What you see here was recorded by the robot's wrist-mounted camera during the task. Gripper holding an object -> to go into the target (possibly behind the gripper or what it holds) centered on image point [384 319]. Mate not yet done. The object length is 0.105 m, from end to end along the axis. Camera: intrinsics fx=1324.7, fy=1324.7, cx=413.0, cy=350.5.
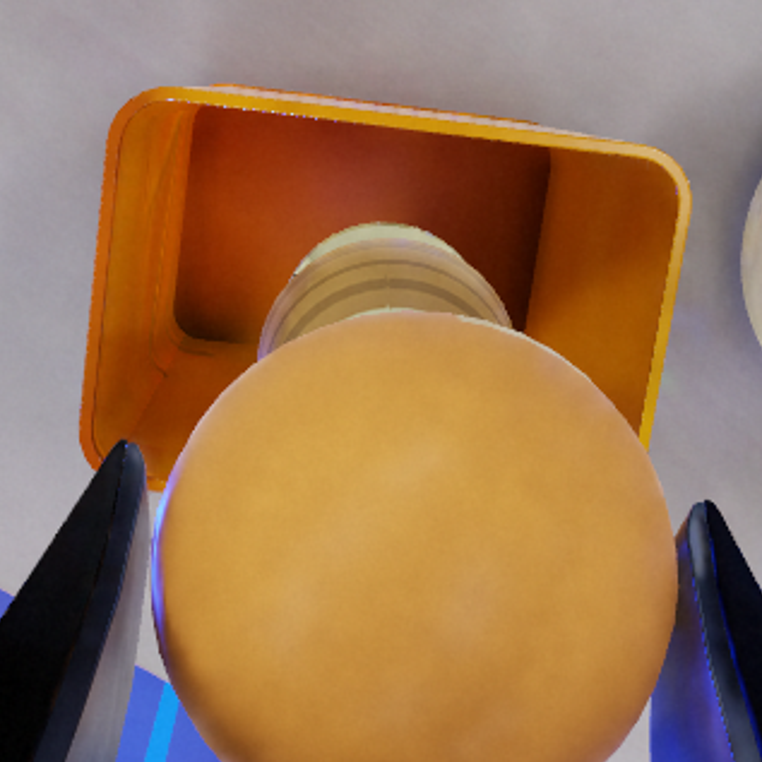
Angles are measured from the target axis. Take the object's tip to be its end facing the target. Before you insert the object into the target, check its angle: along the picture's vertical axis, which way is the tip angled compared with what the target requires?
Up
